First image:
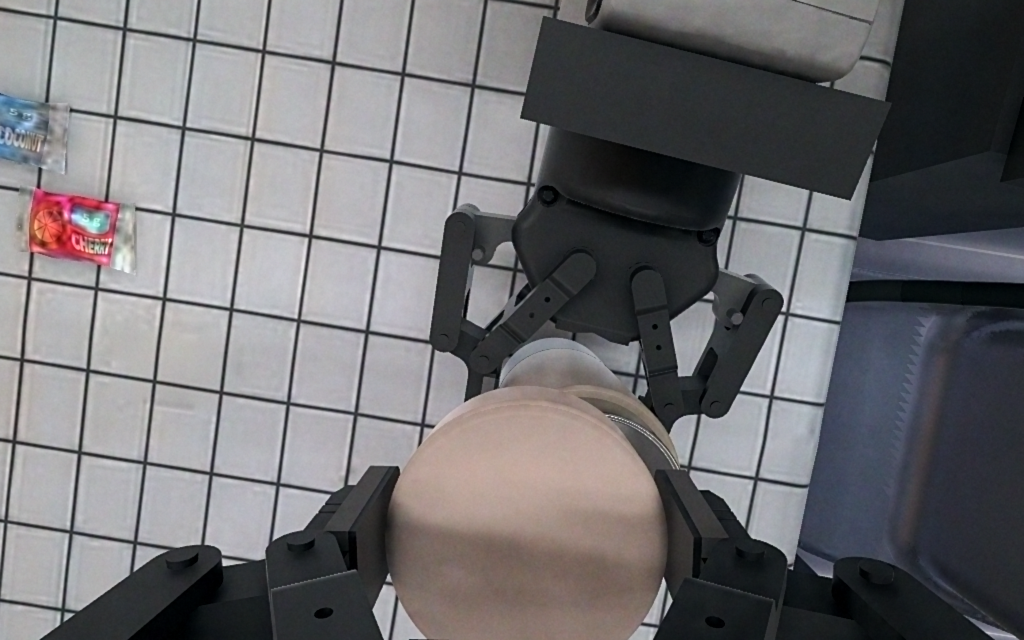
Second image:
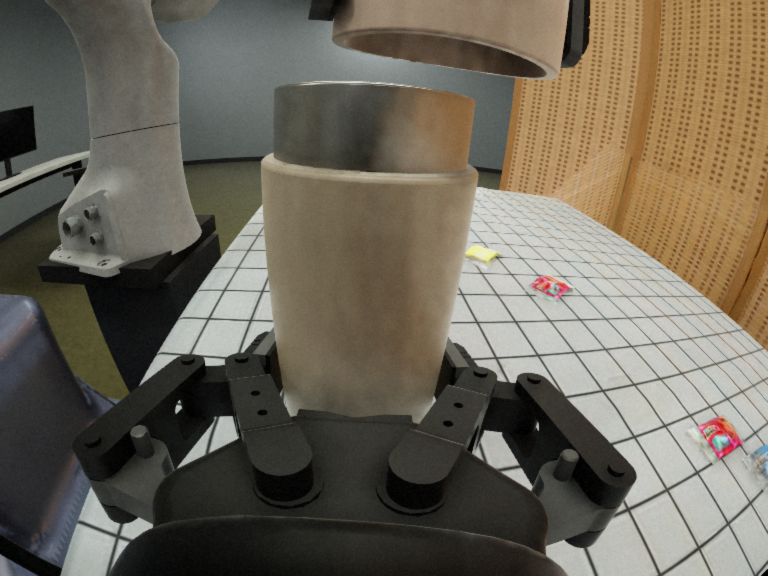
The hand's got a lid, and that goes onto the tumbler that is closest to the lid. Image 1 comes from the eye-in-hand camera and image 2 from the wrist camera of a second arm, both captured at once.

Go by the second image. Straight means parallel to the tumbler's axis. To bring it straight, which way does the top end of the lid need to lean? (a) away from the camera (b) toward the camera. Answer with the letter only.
a
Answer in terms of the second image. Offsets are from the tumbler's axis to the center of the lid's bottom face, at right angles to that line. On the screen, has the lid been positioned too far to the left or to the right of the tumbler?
It has been positioned too far to the right.
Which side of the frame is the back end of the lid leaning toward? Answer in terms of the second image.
Right
